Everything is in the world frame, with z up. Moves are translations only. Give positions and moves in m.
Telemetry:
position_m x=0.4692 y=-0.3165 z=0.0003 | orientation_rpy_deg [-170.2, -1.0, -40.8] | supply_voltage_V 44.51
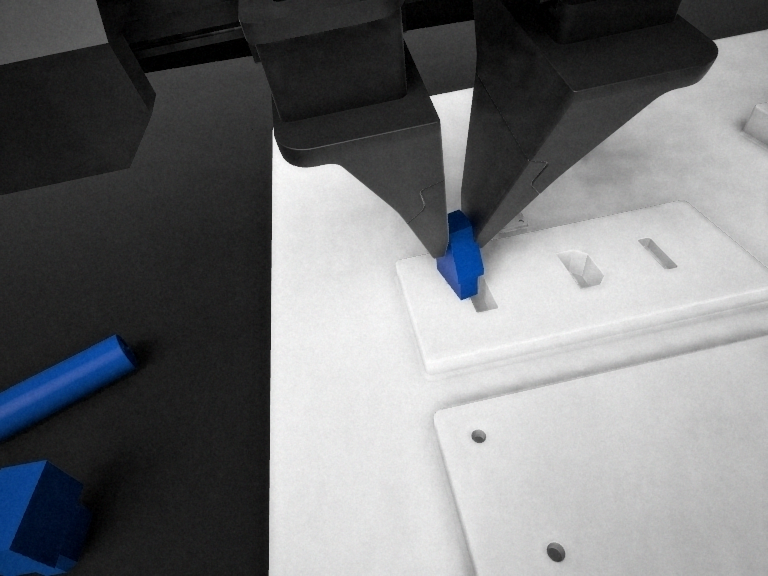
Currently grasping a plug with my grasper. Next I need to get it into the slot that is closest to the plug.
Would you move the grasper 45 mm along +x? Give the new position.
x=0.5142 y=-0.3165 z=0.0003

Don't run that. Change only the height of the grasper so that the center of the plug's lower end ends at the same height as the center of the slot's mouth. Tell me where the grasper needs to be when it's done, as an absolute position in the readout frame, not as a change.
x=0.4692 y=-0.3165 z=-0.0002
